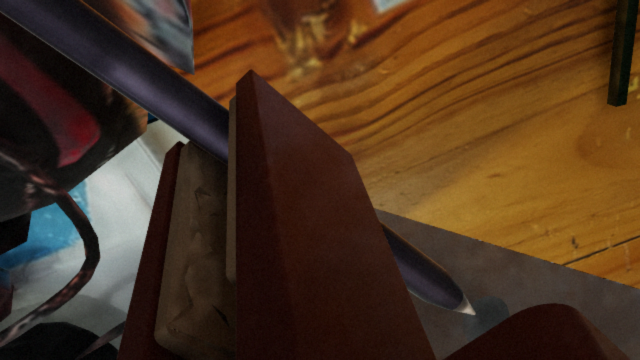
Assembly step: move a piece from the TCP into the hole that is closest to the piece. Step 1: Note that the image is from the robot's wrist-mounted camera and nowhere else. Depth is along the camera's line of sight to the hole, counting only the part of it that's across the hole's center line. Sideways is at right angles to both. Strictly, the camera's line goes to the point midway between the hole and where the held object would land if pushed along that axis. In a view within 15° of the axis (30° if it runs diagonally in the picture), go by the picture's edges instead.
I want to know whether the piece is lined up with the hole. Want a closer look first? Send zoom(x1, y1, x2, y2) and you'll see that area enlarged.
zoom(370, 210, 520, 360)
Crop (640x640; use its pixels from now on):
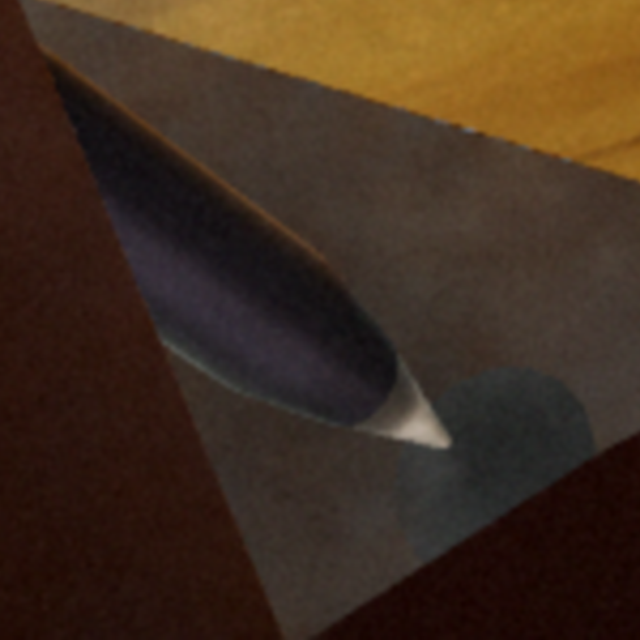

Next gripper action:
Swing the piece's back end 2° toward the top of the picture and 4° to the far side, pivoting on its leading end. Shift the piece 1.8 mm to the far side. Then slide it straight in.

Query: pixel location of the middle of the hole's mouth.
(491, 470)

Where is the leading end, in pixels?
(443, 441)

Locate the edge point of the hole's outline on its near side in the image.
(566, 531)

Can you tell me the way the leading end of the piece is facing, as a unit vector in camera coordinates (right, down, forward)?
[0.68, 0.50, 0.54]

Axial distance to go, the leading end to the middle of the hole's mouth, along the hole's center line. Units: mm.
6.3 mm

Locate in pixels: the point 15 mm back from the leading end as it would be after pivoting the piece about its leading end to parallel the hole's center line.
(279, 309)

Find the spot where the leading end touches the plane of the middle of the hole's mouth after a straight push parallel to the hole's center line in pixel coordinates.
(507, 492)
